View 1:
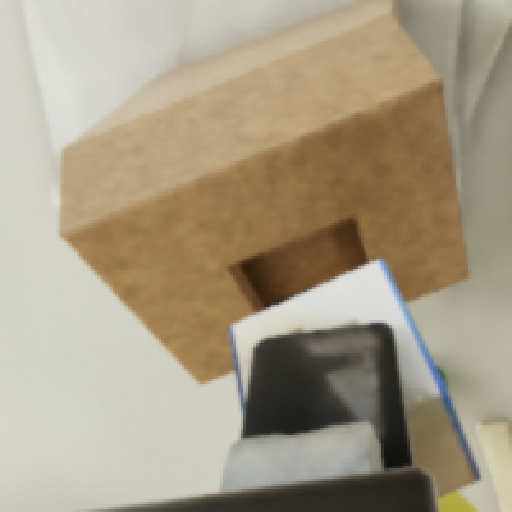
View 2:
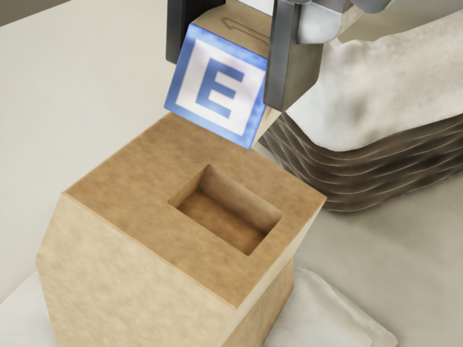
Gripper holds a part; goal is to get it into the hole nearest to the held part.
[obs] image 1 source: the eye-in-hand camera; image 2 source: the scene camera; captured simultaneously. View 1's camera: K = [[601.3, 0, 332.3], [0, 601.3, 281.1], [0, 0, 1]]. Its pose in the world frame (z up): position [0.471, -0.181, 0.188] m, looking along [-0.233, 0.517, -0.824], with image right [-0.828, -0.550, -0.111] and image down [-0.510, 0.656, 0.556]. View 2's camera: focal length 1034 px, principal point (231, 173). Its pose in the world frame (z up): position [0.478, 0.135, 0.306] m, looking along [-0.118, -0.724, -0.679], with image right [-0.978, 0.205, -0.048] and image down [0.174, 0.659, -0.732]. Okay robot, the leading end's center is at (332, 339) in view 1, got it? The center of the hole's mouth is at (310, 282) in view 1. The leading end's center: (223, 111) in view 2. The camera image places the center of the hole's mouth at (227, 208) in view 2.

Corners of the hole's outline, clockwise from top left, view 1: (225, 267), (355, 214), (383, 295), (273, 339)
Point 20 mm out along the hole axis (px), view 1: (332, 347)
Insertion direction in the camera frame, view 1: [-0.27, -0.72, 0.65]
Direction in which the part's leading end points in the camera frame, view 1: [-0.24, -0.65, 0.72]
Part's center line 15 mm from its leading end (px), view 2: (237, 70)
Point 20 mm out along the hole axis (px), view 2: (251, 162)
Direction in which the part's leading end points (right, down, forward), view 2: [-0.29, 0.79, 0.53]
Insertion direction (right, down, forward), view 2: [-0.38, 0.74, 0.55]
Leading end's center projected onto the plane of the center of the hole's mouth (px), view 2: (190, 179)
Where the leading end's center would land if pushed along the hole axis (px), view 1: (297, 237)
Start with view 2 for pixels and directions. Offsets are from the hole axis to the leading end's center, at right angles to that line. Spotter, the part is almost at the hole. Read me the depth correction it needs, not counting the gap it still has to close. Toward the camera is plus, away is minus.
+4.8 mm
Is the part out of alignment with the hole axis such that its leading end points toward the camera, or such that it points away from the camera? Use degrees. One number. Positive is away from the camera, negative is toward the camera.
-1
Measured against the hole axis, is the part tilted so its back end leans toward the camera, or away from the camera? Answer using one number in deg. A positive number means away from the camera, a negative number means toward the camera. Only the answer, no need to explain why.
1
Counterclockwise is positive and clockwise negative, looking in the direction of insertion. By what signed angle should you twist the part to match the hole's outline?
-3°
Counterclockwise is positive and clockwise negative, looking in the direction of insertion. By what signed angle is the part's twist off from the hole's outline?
+3°
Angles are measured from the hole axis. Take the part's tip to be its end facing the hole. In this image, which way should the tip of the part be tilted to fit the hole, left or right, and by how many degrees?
Left, 6 degrees
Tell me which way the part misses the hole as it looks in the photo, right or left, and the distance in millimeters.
Left, 15.1 millimeters
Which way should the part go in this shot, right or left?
It should go right.
